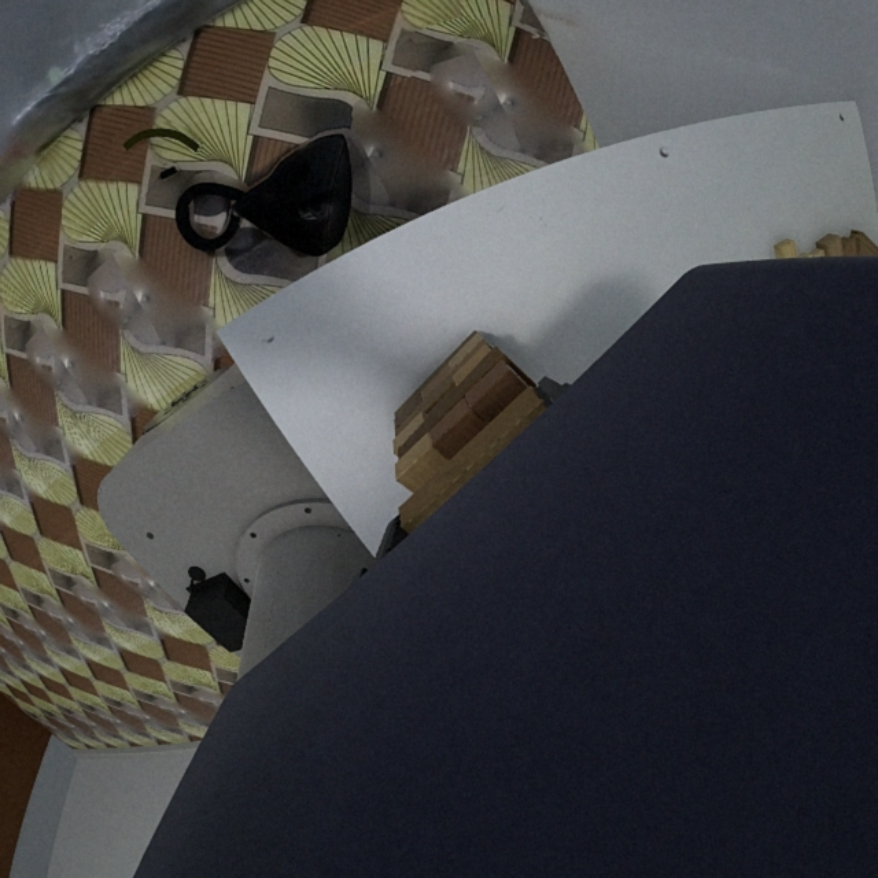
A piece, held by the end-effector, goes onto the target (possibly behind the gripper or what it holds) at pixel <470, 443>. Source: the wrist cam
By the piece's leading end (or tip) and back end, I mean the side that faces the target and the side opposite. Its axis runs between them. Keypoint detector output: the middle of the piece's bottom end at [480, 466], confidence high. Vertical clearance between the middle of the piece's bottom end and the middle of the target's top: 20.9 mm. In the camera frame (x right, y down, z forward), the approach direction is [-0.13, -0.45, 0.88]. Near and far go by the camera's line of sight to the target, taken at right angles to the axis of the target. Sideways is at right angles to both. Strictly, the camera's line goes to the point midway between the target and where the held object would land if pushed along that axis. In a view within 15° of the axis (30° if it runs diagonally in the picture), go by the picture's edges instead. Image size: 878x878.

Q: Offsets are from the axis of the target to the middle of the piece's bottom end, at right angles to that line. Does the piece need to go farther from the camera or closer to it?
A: Farther from the camera, by 1.6 mm.
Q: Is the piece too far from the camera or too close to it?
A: Too close to the camera, by 1.6 mm.
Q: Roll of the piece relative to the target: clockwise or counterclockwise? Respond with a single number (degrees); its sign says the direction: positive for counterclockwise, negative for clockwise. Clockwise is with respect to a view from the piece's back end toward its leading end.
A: -1
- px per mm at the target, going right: 2.5
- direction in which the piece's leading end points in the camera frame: [-0.13, -0.47, 0.87]
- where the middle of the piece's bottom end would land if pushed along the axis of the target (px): [470, 440]
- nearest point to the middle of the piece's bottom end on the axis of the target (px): [480, 470]
